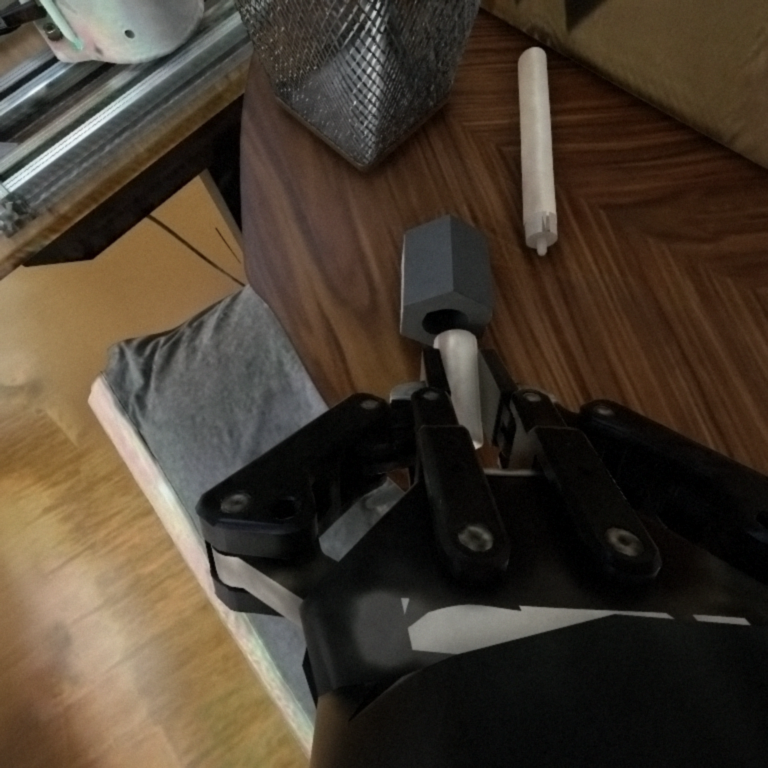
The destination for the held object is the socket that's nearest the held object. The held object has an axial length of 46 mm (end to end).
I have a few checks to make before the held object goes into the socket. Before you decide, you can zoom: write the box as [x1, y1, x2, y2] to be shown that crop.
[350, 290, 540, 480]
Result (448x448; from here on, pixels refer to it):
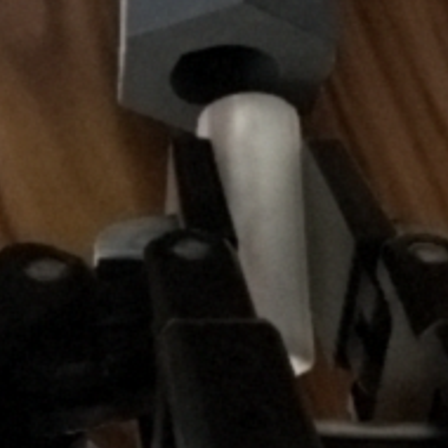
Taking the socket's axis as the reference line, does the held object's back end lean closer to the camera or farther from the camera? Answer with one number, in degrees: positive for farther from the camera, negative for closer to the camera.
4
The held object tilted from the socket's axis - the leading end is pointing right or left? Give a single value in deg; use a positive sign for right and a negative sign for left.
0
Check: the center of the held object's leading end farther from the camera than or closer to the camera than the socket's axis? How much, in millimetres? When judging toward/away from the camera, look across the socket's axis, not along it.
8.5 mm farther
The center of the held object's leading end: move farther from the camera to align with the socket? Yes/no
No
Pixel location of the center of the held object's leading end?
(245, 114)
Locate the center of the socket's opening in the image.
(224, 77)
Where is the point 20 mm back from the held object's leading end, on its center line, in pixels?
(250, 218)
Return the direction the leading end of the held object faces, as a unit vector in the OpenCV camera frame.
[0.02, -0.92, 0.39]
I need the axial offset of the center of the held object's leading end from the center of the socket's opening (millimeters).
2.2
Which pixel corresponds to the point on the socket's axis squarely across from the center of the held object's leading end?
(224, 88)
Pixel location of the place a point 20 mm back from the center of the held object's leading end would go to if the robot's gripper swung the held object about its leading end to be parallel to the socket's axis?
(250, 215)
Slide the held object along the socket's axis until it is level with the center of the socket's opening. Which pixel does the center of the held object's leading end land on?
(245, 104)
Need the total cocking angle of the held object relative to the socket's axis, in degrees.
4
